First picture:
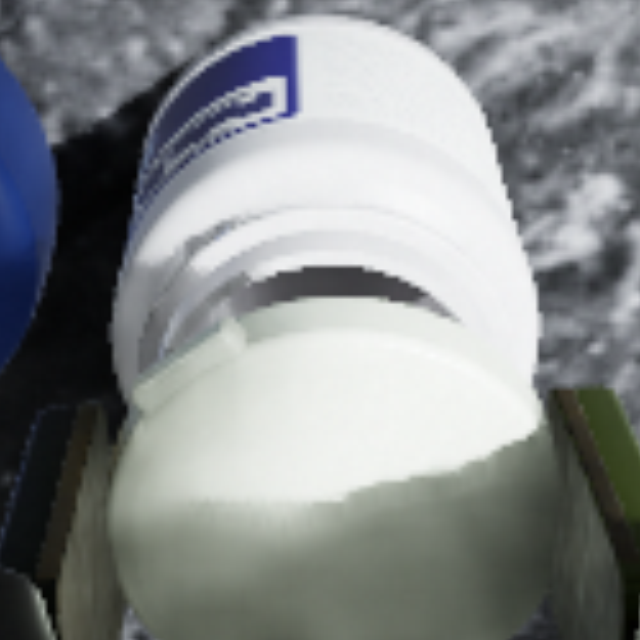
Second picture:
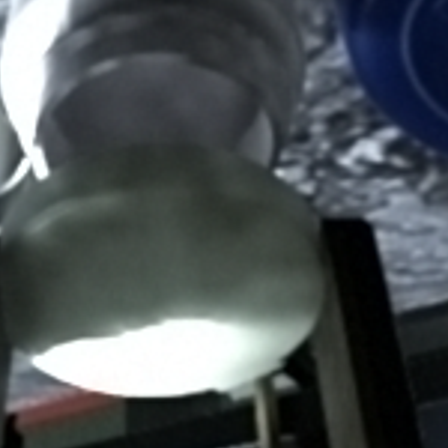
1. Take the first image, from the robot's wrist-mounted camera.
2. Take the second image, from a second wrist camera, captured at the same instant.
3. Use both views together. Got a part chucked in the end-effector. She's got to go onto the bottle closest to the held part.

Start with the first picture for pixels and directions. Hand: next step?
Swing the part's tail end 2° to the near side, pivoting on its leading end. Move the part 0.2 cm to the far side. Then guide it straight on.
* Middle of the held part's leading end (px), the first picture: (335, 490)
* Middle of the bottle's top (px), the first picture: (328, 409)
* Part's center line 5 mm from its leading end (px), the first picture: (336, 520)
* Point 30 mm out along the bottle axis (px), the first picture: (337, 568)
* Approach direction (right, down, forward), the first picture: [0.06, -0.24, 0.97]
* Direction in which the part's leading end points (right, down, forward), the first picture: [0.07, -0.28, 0.96]
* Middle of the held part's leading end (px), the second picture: (158, 260)
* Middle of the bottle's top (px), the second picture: (157, 153)
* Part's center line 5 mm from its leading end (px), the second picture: (159, 289)
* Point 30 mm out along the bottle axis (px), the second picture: (161, 322)
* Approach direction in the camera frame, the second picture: [-0.01, -0.75, 0.67]
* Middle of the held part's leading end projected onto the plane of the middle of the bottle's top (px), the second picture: (155, 160)
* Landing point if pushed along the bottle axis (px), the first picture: (330, 395)
